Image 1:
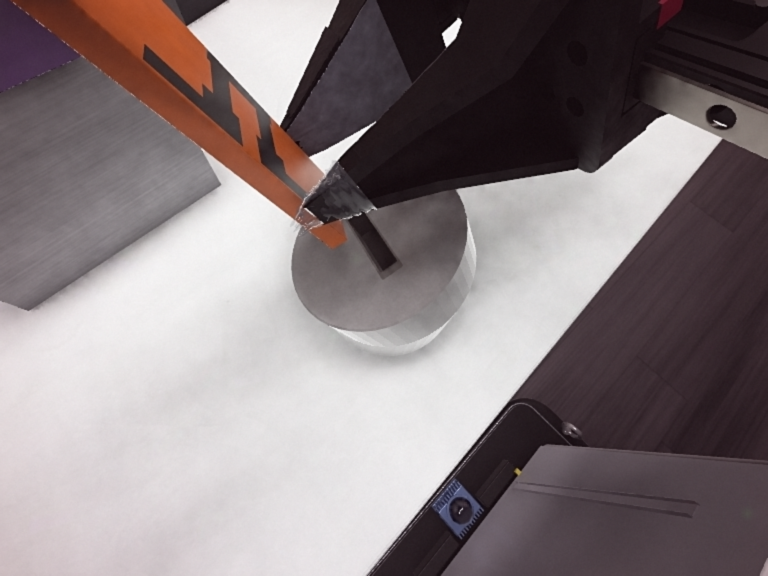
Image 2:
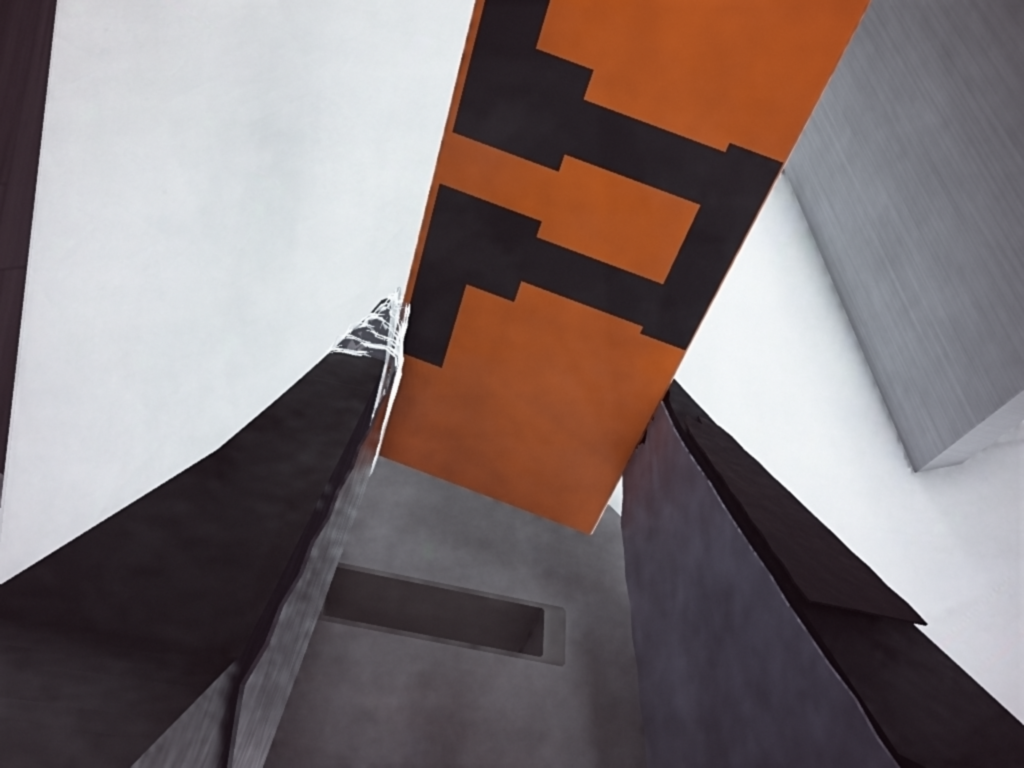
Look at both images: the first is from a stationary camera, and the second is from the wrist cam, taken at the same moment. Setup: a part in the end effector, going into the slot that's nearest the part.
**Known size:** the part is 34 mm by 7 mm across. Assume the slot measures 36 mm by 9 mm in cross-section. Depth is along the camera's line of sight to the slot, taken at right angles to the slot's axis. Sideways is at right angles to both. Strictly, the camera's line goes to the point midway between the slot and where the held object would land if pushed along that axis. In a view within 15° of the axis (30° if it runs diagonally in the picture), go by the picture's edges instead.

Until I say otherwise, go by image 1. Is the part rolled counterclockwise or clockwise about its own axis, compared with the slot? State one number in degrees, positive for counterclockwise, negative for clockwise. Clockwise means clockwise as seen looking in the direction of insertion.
-10.9
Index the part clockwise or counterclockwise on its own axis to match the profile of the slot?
Counterclockwise
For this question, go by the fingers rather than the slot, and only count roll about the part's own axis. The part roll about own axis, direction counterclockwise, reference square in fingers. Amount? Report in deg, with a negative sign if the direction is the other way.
-13.5
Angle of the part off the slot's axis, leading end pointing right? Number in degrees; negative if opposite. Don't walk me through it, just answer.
+4.5
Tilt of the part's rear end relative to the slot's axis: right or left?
Left
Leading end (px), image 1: [330, 211]
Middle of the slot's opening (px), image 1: [370, 239]
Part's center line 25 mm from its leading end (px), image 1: [287, 172]
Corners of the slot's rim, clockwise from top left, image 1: [347, 220], [362, 209], [397, 260], [380, 272]
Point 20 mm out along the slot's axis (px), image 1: [351, 214]
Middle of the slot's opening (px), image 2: [437, 611]
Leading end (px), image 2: [484, 478]
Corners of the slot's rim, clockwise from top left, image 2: [332, 566], [544, 608], [542, 657], [320, 614]
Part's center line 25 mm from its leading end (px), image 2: [534, 344]
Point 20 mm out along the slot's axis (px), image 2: [464, 540]
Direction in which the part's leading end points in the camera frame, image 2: [-0.27, 0.75, 0.61]
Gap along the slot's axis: 28 mm
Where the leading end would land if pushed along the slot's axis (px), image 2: [445, 581]
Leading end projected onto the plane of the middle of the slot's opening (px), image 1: [360, 245]
